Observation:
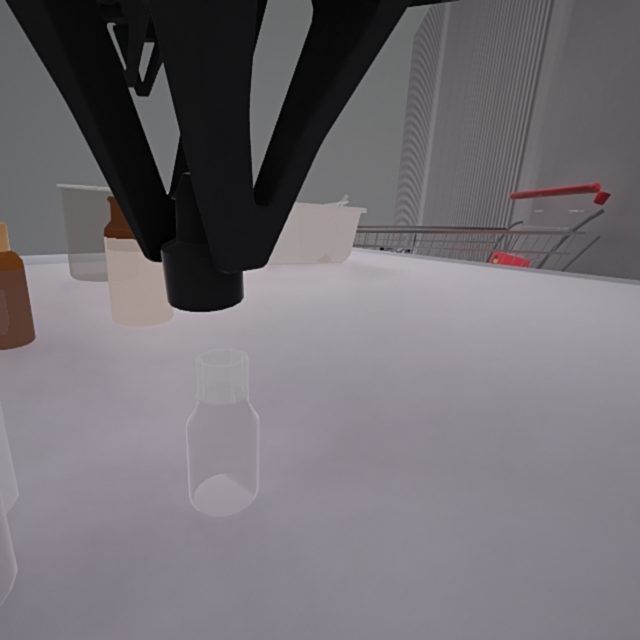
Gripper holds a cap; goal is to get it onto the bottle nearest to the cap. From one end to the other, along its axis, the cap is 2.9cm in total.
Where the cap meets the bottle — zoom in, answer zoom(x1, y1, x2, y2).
zoom(70, 200, 310, 440)
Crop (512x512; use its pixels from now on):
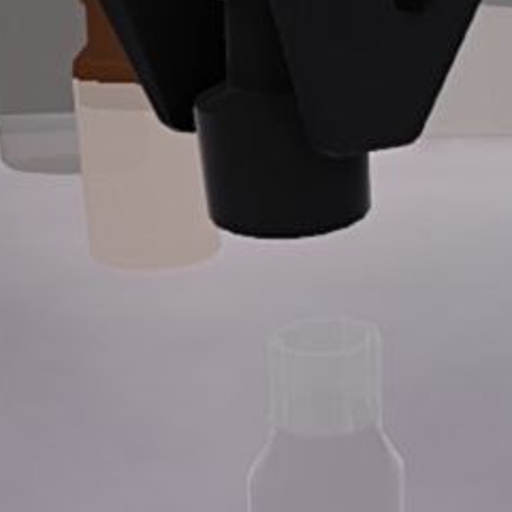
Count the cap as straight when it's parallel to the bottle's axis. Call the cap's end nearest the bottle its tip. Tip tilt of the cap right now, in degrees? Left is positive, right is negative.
-3.5°
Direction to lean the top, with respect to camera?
Away from the camera.
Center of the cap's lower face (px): (292, 207)
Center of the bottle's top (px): (324, 335)
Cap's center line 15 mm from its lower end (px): (279, 81)
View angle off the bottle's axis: 68.2 degrees
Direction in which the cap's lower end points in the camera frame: [-0.04, 0.90, 0.43]
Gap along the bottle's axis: 16 mm
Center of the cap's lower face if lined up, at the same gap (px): (322, 207)
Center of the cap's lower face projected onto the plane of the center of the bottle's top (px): (295, 336)
